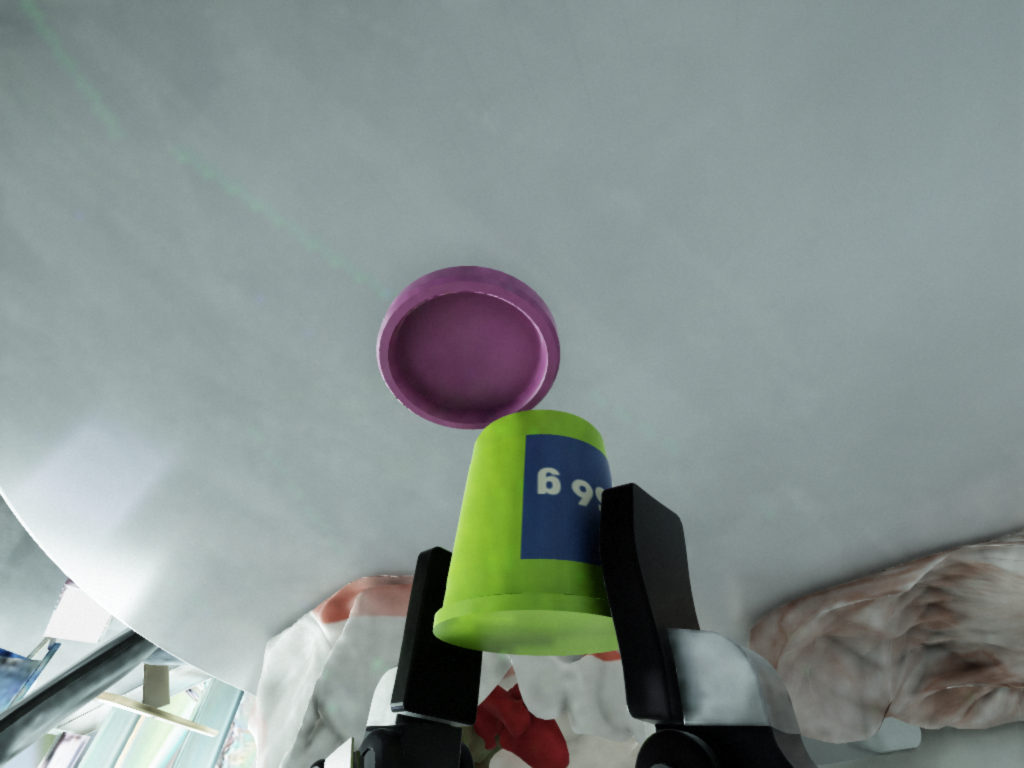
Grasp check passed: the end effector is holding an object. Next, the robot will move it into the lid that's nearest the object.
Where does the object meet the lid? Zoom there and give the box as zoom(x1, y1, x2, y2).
zoom(250, 280, 730, 760)
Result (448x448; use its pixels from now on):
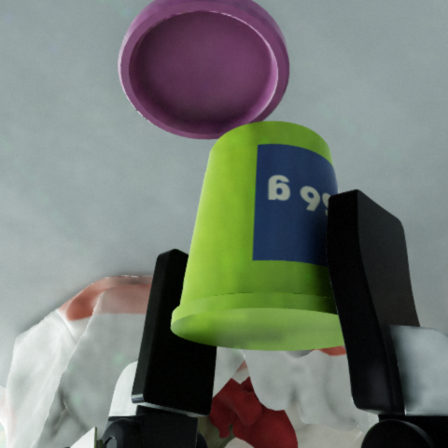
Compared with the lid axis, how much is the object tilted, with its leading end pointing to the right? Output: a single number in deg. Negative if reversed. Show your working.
Leading end at (269, 156)
30 mm back along its center line: (269, 258)
If it were straight, that would be at (272, 249)
The difference has a component of 1.2 px to the left
At about 4.02 px/mm, that's 1.2 / 4.02 = 0.3 mm
Its rear end leans asin(0.3 / 30) = 1° that way, so its leading end points to the right
=> 1
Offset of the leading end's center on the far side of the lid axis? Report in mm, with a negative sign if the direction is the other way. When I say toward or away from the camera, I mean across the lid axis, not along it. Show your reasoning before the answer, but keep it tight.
Leading end at (269, 156), lid at (203, 79)
Gap along the axis ≈ 9.3 mm
Pushed straight in, it lands at (268, 134)
Its miss has a component of 51.9 px further from the camera
Scale that way ≈ 2.49 px/mm
Offset = 51.9 / 2.49 = 20.8 mm
=> 20.8
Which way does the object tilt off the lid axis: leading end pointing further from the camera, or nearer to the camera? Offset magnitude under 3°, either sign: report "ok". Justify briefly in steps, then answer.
Leading end at (269, 156)
30 mm back along its center line: (269, 258)
If it were straight, that would be at (272, 249)
The difference has a component of 11.0 px further from the camera
At about 2.1 px/mm, that's 11.0 / 2.1 = 5.2 mm
Its rear end leans asin(5.2 / 30) = 10° that way, so its leading end points nearer to the camera
=> Nearer
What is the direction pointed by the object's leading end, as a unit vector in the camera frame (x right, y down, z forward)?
[0.03, -0.77, 0.64]
